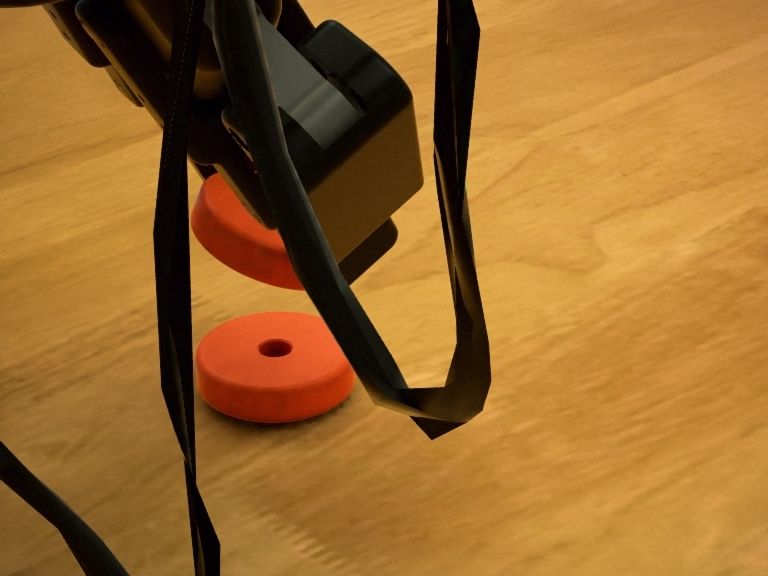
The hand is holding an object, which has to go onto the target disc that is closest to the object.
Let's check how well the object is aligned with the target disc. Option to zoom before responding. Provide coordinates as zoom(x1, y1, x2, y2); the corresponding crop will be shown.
zoom(70, 160, 390, 480)
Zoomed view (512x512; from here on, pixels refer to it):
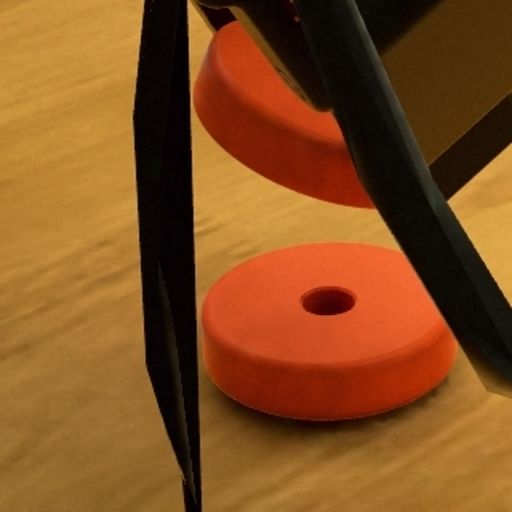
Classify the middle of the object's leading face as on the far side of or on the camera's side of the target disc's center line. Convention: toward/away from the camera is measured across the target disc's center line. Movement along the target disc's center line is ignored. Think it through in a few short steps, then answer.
Bottom at (316, 138), target disc at (328, 300)
Gap along the axis ≈ 30.5 mm
Pushed straight on, it lands at (324, 325)
Its miss has a component of 24.6 px towards the camera
Scale that way ≈ 3.46 px/mm
Offset = 24.6 / 3.46 = 7.1 mm
So: Camera's side
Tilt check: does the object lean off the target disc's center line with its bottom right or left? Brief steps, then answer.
Bottom at (316, 138)
10 mm back along its center line: (340, 78)
If it were straight, that would be at (314, 75)
The difference has a component of 25.7 px right
At about 7.17 px/mm, that's 25.7 / 7.17 = 3.6 mm
Its upper end leans asin(3.6 / 10) = 21° that way, so its bottom points left
So: Left
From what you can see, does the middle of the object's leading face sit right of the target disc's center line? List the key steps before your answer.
Bottom at (316, 138), target disc at (328, 300)
Gap along the axis ≈ 30.5 mm
Pushed straight on, it lands at (324, 325)
Its miss has a component of 4.5 px left
Scale that way ≈ 6.86 px/mm
Offset = 4.5 / 6.86 = 0.7 mm
So: No
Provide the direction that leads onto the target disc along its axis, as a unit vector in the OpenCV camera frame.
[0.01, 0.88, 0.48]
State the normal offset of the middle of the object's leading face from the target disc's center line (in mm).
7.2 mm
